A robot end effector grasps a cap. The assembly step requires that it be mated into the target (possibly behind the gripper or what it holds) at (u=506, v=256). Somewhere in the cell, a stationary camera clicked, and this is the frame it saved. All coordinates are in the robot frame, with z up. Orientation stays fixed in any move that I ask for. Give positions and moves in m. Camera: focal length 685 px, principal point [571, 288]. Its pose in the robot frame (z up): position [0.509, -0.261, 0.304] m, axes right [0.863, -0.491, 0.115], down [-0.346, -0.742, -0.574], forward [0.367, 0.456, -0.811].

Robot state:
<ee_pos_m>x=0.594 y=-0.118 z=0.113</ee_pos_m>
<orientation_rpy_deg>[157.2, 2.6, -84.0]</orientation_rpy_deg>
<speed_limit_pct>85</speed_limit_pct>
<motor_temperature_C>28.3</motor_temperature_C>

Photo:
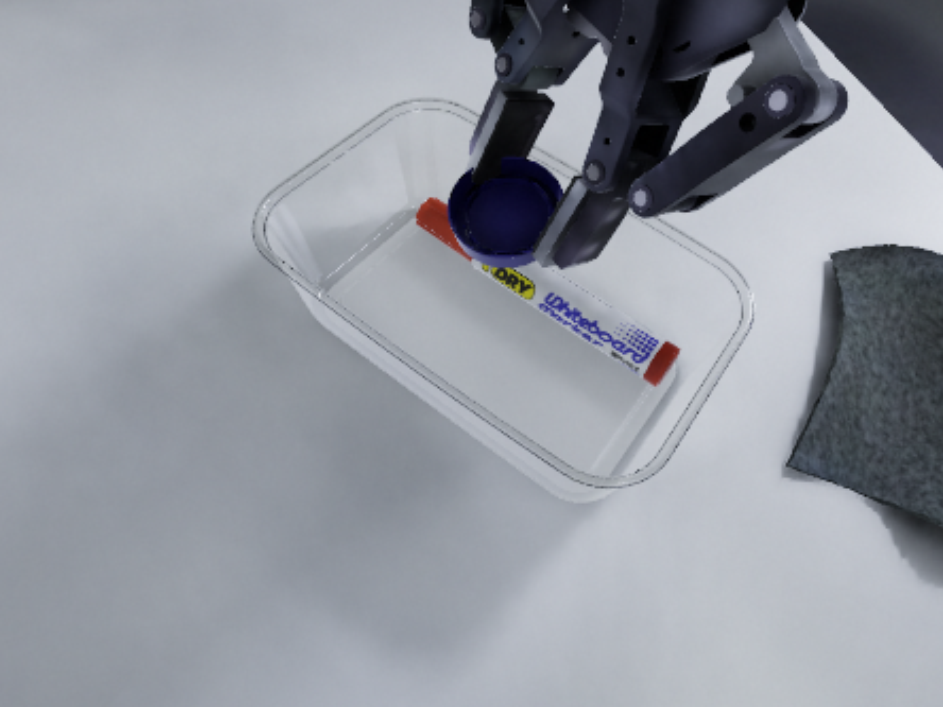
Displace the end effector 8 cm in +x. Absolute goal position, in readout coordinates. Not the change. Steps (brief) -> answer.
Now at x=0.594 y=-0.118 z=0.113
Move by x=0.080 y=0.000 z=0.000
x: 0.594 + 0.080 = 0.674
y: -0.118 + 0.000 = -0.118
z: 0.113 + 0.000 = 0.113
Final answer: x=0.674 y=-0.118 z=0.113
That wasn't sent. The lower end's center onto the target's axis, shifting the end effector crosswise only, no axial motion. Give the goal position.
x=0.591 y=-0.124 z=0.113
